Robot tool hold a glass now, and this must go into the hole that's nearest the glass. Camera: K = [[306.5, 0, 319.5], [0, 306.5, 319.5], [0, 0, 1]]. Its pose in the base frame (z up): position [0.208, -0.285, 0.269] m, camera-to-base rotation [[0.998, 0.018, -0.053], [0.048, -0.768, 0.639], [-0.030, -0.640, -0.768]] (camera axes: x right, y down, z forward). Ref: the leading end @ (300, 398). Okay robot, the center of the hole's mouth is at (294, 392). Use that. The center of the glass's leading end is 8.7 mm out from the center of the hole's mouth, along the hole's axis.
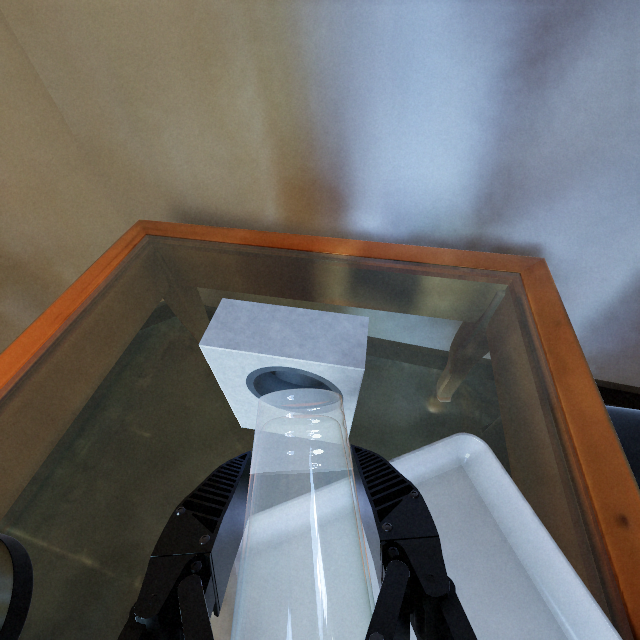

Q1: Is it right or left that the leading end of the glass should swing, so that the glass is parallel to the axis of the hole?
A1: Right
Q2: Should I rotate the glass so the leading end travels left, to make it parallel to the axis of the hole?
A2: No
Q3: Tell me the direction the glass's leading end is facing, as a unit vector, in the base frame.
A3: [-0.09, 0.97, 0.21]
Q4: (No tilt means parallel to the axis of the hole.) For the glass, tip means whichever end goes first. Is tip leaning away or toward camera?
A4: toward
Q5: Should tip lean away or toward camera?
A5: away
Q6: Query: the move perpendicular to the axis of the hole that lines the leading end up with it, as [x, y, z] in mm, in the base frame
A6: [-7.1, 0.8, -12.6]
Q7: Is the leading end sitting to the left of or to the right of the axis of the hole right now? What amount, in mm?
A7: 4.6 mm right
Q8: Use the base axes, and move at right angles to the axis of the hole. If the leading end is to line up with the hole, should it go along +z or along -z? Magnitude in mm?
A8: 12.6 mm -z
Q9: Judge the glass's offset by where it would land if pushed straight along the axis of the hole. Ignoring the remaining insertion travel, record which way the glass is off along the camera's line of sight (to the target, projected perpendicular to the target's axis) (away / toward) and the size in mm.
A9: Toward, 13.7 mm
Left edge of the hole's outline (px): (253, 383)
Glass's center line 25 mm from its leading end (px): (301, 443)
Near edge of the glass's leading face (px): (305, 386)
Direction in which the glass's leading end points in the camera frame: [-0.05, -0.88, 0.46]
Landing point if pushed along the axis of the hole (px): (303, 385)
